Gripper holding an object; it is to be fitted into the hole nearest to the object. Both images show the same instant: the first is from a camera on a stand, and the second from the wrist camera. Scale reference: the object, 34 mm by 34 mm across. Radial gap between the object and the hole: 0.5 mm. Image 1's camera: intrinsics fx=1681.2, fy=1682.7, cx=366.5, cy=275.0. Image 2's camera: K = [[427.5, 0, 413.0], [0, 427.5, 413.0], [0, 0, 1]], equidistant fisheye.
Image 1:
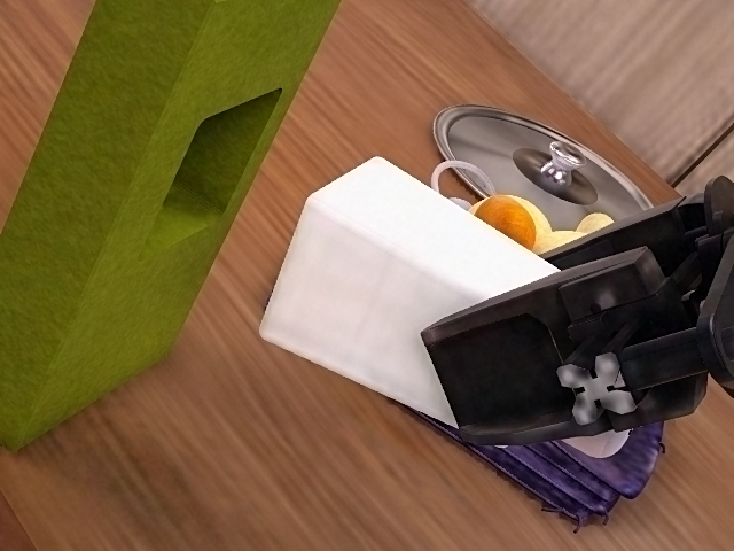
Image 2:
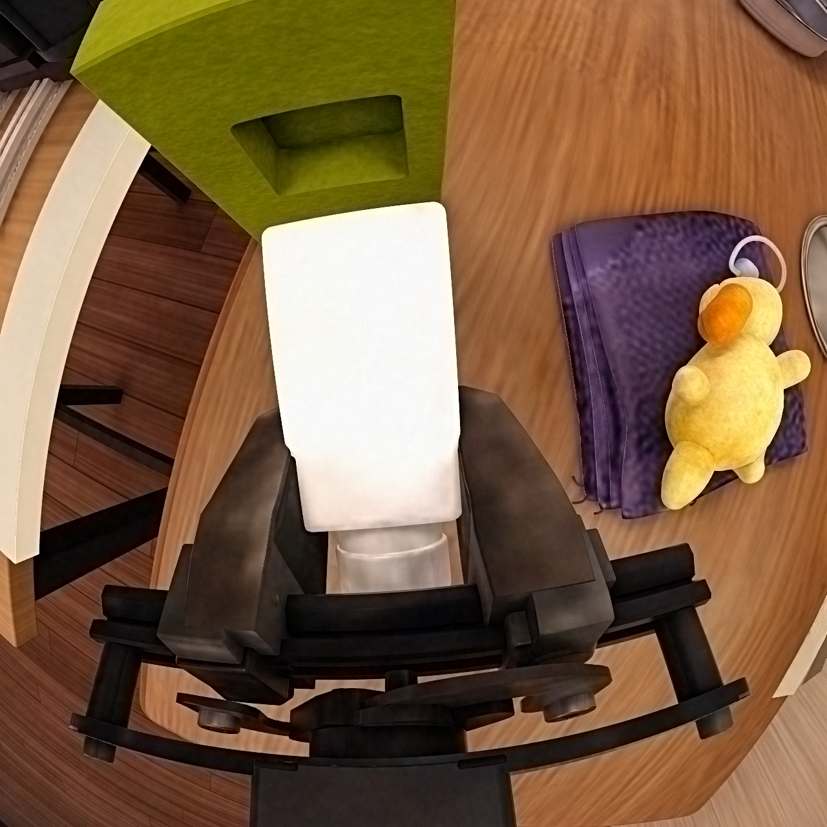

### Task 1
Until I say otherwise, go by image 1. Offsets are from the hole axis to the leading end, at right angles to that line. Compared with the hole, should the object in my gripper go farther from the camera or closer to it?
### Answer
It should go closer to the camera.
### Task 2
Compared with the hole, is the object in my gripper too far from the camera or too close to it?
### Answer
It's too far from the camera.
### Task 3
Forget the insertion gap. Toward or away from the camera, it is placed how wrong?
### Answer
Too far away from the camera
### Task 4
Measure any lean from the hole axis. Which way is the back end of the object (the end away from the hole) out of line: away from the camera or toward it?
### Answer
Toward it
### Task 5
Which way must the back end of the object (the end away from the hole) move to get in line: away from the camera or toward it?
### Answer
Away from the camera
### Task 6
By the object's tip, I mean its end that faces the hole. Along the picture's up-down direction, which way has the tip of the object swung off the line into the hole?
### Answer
Downward
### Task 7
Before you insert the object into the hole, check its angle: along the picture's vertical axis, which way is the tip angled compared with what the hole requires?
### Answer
Down
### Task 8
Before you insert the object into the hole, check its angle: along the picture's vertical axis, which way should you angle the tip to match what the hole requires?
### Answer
Up
